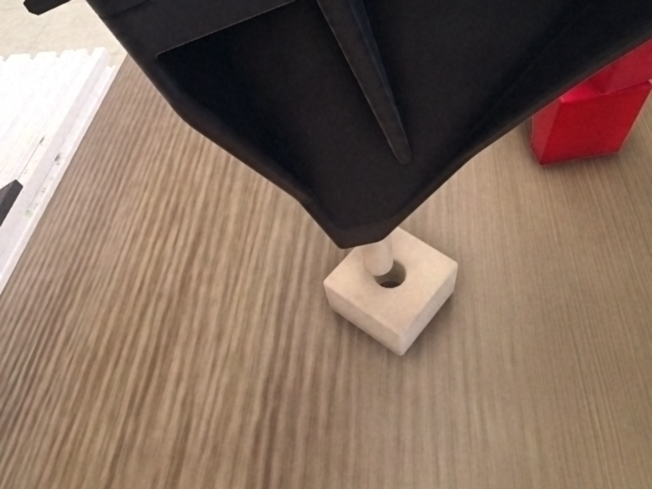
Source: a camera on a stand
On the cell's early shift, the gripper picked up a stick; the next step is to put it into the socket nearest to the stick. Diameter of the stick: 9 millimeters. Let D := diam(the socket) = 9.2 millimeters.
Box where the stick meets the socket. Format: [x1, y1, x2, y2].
[330, 220, 430, 320]
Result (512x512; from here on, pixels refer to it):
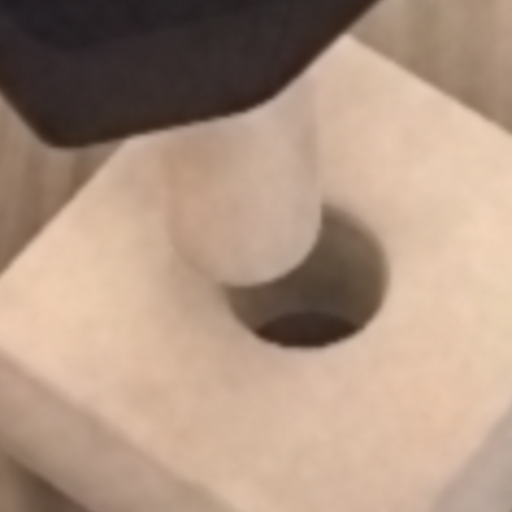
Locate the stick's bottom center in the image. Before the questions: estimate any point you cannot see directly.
(242, 221)
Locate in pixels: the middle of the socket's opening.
(304, 271)
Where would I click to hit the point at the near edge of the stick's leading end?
(246, 288)
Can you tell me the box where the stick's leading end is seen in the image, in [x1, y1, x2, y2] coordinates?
[165, 157, 320, 288]
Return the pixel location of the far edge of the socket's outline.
(298, 202)
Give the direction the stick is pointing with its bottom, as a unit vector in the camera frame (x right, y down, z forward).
[0.13, 0.56, 0.82]
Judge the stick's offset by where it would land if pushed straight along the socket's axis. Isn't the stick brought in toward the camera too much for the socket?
No
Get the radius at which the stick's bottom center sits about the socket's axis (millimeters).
4.2 mm
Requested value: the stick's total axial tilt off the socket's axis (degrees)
1°
